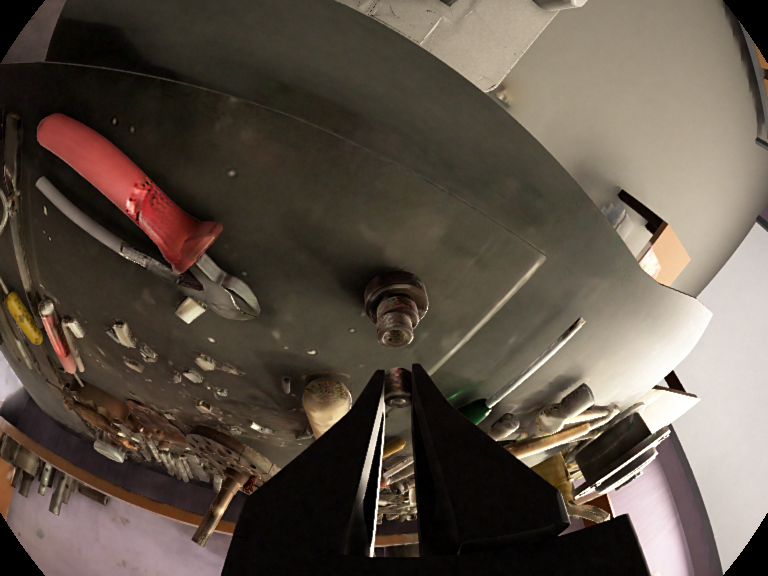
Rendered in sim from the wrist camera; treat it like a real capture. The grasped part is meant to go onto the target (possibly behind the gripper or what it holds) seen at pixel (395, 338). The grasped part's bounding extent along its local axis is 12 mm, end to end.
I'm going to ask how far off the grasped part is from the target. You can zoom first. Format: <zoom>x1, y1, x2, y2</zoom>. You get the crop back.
<zoom>330, 300, 450, 420</zoom>
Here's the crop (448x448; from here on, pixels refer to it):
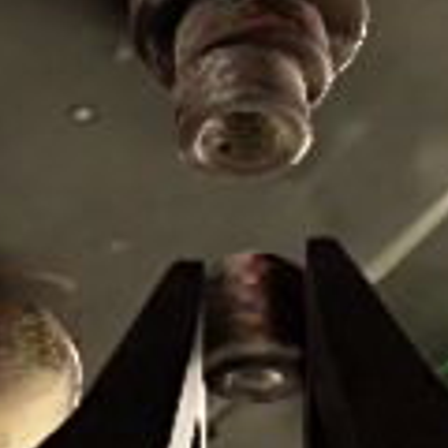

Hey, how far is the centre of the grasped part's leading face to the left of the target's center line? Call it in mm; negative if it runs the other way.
0.7

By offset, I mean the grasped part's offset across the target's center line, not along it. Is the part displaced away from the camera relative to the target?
No

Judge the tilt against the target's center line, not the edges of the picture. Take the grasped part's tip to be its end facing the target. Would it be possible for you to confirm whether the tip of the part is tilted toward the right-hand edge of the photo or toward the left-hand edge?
It is tilted toward the right-hand edge.

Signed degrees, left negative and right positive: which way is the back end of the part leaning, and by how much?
-5°
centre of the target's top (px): (244, 143)
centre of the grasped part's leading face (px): (254, 277)
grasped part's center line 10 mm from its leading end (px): (255, 362)
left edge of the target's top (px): (175, 152)
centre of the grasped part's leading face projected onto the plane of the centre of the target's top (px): (237, 134)
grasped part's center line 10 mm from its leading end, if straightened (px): (264, 360)
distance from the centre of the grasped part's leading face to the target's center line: 2.0 mm
